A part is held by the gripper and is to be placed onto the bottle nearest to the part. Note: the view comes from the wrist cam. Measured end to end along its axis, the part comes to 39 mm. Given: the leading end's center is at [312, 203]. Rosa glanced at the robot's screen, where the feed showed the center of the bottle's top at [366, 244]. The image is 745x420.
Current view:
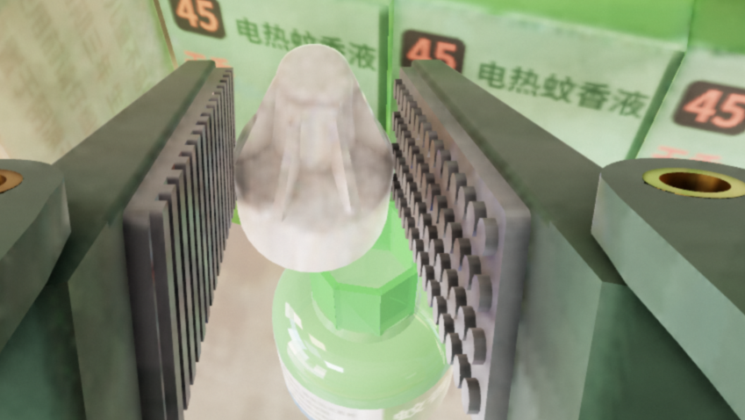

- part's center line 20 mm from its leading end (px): [313, 145]
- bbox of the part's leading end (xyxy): [238, 138, 387, 272]
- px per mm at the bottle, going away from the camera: 4.7
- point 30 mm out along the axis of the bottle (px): [364, 136]
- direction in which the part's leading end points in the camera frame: [0.01, 0.40, 0.92]
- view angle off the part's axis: 26°
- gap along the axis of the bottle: 5.3 mm
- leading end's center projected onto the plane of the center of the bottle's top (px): [314, 219]
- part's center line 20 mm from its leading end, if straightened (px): [304, 129]
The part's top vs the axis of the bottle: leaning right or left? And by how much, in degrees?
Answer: 4° right
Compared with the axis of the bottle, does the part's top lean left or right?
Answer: right
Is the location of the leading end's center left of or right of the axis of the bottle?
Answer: left
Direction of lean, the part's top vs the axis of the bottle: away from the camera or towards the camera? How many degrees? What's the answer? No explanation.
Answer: 9° towards
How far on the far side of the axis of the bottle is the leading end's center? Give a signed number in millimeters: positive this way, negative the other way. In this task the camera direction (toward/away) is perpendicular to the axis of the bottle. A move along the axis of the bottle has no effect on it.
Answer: +6.2
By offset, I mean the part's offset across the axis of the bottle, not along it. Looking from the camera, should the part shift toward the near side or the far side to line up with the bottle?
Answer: Near side
